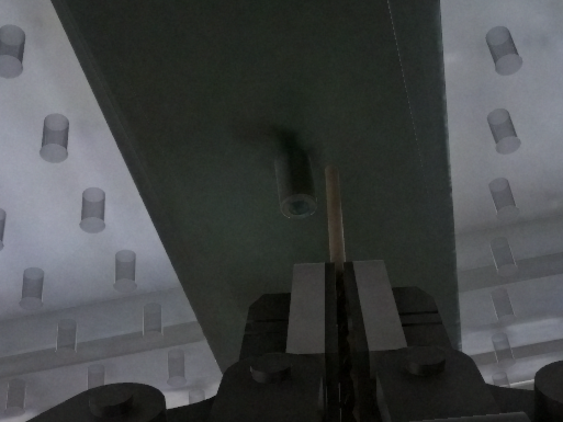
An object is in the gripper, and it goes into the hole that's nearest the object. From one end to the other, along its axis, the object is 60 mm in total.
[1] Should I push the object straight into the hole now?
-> Not yet. Tilt the object's tail end 4° to the right and 10° away from the viewer, pivoting on its leading end. Shift the object 7.6 mm to the left and 20.8 mm away from the viewer. Then slide it straight in.

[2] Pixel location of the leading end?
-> (331, 169)

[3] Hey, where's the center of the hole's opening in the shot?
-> (299, 207)

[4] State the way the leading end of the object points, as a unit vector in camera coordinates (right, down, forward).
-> [-0.04, -0.65, 0.76]

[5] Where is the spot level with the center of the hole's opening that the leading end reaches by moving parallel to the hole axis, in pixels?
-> (325, 132)
